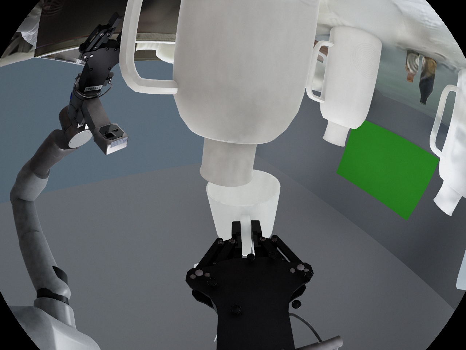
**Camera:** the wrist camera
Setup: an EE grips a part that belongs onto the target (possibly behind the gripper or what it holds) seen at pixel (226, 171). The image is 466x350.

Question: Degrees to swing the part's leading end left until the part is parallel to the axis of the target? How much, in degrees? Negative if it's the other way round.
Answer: -11
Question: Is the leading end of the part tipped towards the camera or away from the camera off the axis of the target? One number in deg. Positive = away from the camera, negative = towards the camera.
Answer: 3
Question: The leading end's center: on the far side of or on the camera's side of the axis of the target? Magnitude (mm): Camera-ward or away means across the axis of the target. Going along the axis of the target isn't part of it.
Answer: Can't tell exactly from this view: somewhere between 4.0 mm to the far side and 14.0 mm to the far side. I'd look again from closer, or from another side.
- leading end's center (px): [243, 184]
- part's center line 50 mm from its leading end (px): [244, 216]
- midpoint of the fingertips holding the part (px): [245, 224]
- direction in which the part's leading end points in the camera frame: [-0.06, -0.90, -0.44]
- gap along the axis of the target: 16.8 mm
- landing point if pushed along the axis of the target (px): [245, 172]
